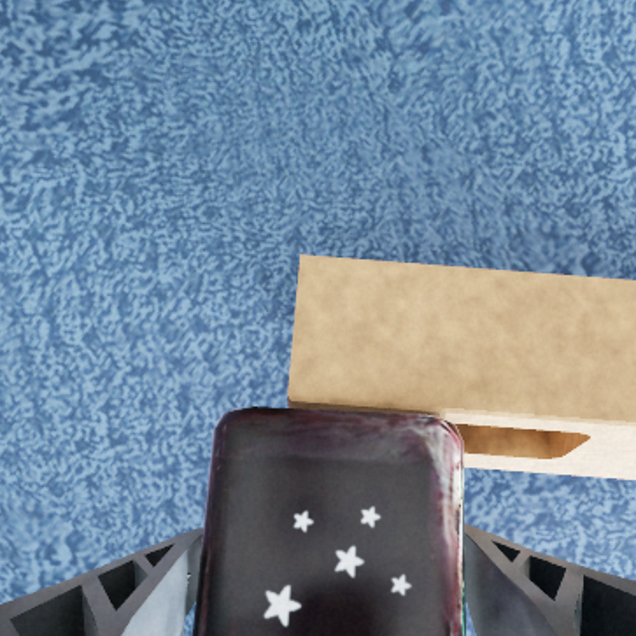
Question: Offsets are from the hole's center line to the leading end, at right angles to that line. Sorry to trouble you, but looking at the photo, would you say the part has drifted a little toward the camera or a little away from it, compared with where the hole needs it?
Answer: toward
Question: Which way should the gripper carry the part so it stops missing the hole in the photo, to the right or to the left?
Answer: It should carry it to the right.
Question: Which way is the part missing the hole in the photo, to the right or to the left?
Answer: It's missing it to the left.
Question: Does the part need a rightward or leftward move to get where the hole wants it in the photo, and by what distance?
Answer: Rightward, 18.6 mm
